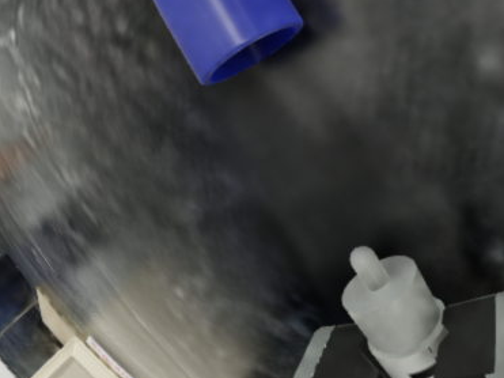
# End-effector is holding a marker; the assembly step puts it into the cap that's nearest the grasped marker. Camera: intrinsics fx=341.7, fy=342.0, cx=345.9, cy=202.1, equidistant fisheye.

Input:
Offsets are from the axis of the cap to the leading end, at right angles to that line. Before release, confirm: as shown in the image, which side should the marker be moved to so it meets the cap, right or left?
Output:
Right

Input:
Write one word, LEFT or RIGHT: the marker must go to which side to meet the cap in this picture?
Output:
RIGHT

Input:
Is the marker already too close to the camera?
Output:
Yes

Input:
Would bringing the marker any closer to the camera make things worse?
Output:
Yes
